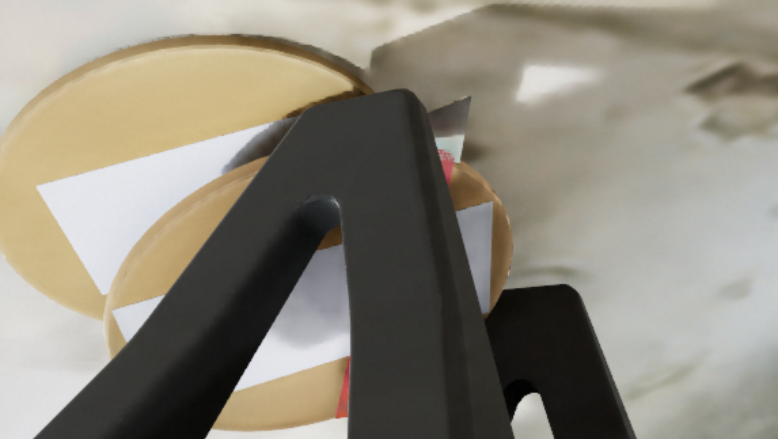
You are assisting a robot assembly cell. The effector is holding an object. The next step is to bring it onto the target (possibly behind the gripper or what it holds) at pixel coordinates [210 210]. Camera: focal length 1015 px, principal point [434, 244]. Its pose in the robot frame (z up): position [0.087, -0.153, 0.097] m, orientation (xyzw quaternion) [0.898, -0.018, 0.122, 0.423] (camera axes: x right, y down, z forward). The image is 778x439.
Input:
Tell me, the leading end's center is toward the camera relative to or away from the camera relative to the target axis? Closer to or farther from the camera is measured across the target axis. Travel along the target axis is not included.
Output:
away
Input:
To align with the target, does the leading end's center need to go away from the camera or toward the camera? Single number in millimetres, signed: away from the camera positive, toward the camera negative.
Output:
-7
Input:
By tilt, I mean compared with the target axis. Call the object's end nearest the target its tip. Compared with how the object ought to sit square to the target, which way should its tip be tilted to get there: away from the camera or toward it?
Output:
Toward it
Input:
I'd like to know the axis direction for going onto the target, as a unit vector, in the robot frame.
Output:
[0.00, 0.00, -1.00]
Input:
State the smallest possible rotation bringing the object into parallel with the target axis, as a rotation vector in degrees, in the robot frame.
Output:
[2, -6, 0]
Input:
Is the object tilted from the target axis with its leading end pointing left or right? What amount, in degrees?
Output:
6.2 degrees left
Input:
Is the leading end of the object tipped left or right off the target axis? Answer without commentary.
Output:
left
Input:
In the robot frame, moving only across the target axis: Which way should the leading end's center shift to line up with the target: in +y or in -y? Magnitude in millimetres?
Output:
7 mm +y
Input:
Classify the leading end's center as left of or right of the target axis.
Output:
right
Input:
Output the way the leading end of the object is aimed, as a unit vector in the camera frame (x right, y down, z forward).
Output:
[-0.34, -0.71, 0.62]
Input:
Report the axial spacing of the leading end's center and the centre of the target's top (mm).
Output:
12
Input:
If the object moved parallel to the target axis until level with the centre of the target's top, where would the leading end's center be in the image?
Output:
[304, 231]
